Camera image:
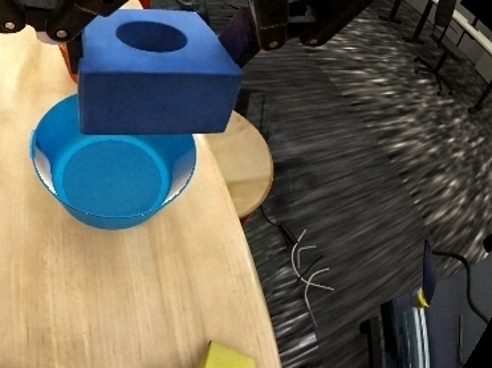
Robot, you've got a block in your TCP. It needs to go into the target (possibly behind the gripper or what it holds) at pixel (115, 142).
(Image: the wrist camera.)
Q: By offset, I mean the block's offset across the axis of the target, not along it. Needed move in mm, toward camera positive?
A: -3.8 mm
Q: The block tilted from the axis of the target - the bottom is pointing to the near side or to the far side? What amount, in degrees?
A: Near side, 7 deg
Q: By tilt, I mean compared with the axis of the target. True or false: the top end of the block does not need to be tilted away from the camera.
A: True
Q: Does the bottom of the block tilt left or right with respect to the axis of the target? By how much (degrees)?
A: 0 deg
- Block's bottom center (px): x=143, y=91
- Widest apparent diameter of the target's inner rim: 160 px
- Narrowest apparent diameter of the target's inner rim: 125 px
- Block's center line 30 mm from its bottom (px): x=149, y=45
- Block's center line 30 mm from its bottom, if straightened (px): x=148, y=49
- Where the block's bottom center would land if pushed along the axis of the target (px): x=134, y=148
